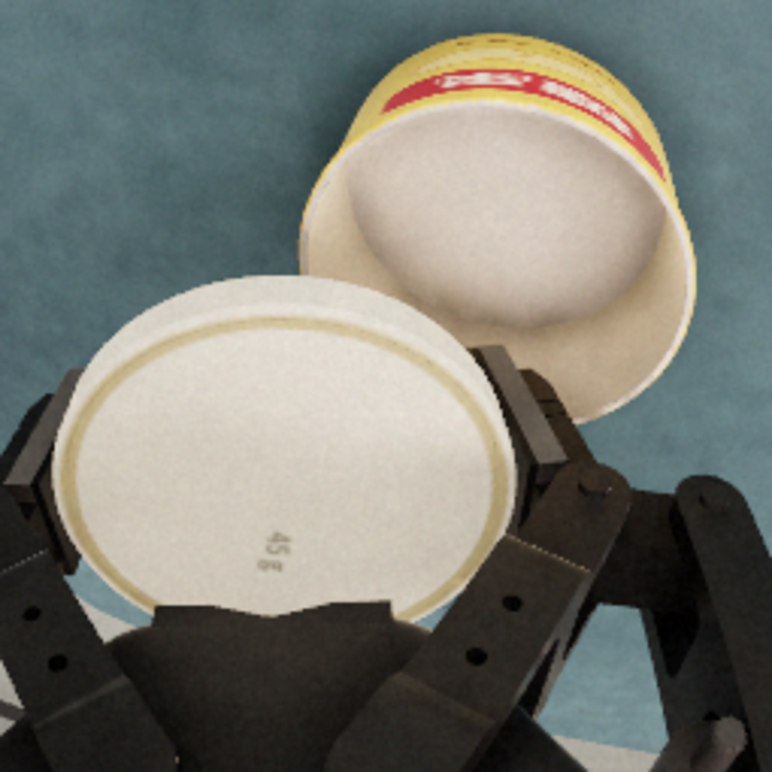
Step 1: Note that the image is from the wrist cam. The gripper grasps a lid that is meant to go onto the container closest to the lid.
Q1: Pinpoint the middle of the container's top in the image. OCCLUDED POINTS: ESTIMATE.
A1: [494, 290]

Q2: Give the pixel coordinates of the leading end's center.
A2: [284, 476]

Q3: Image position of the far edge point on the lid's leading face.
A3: [263, 613]

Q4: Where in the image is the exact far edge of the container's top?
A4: [444, 424]

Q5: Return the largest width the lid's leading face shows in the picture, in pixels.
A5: 441 px

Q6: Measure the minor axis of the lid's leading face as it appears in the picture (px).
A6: 338 px

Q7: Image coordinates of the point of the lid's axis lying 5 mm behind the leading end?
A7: [283, 496]

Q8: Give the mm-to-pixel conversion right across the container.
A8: 5.6

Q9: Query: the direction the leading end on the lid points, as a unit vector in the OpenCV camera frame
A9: [0.09, -0.66, 0.75]

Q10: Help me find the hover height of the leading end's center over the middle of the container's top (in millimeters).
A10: 34.5 mm

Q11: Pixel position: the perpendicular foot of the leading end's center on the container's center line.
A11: [471, 429]

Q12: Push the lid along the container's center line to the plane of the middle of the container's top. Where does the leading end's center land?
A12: [334, 345]

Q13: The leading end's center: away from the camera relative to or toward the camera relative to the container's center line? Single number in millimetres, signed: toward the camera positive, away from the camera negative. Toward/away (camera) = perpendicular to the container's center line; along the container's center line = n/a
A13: -23.7

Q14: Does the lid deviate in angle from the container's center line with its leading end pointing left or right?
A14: left

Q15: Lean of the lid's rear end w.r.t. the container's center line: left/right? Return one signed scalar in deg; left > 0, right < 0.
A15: -14

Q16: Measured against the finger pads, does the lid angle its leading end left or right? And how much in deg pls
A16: 0 degrees

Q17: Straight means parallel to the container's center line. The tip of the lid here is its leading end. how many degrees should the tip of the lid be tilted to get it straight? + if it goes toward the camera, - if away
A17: +11°

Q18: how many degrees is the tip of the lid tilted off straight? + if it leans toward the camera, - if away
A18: -11°
